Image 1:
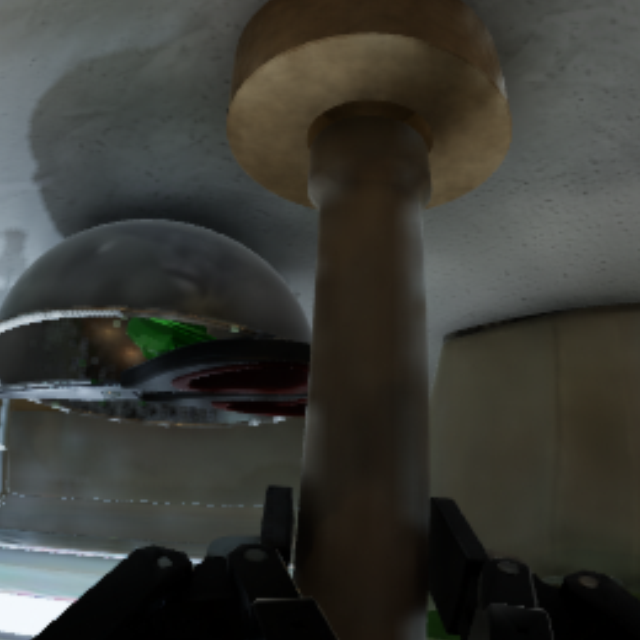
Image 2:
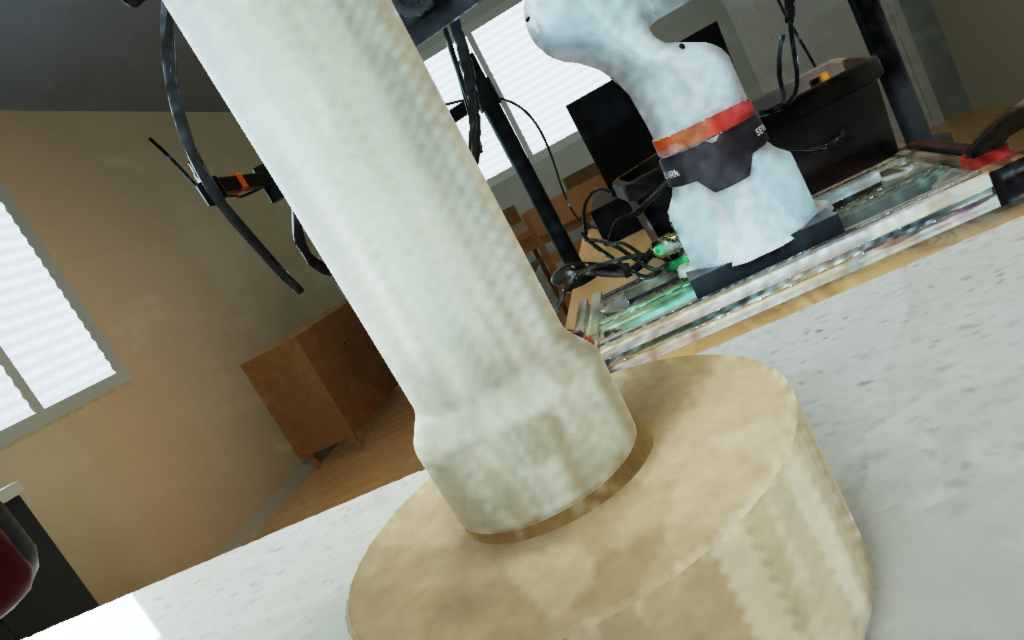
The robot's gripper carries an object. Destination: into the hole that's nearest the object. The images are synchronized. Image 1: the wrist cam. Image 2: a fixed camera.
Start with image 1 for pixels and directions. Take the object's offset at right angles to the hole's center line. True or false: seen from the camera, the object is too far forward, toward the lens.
False
